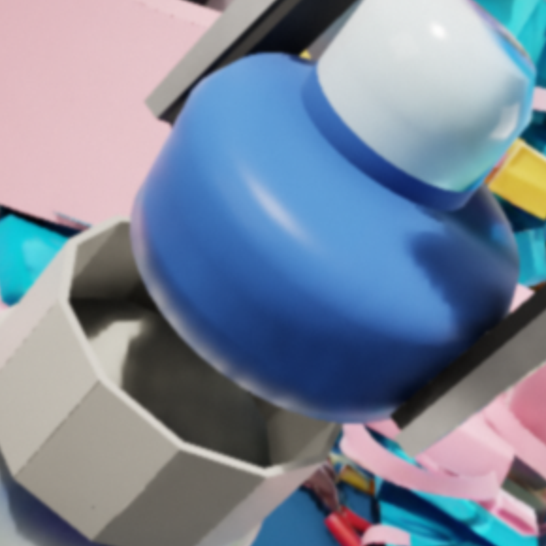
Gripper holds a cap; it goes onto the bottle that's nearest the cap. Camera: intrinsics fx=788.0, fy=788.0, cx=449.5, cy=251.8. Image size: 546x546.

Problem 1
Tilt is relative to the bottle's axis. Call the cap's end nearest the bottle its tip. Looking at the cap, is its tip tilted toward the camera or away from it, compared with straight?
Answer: away

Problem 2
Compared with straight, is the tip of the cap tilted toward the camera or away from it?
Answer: The tip is tilted 11° away from the camera.

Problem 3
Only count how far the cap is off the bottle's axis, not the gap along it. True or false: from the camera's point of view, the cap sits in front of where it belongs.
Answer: False

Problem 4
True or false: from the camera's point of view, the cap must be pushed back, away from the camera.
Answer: False

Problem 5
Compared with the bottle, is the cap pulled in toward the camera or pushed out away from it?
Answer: Pushed out

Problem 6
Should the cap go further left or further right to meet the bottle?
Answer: left

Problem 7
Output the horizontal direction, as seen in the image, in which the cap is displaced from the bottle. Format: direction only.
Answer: right

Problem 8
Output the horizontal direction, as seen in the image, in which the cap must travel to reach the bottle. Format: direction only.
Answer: left

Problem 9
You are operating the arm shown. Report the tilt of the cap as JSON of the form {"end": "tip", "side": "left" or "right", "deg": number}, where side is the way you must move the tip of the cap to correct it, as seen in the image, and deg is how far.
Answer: {"end": "tip", "side": "left", "deg": 4}

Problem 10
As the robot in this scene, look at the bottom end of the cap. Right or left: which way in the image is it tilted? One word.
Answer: right

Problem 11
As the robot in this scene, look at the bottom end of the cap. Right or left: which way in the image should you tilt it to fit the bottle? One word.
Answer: left
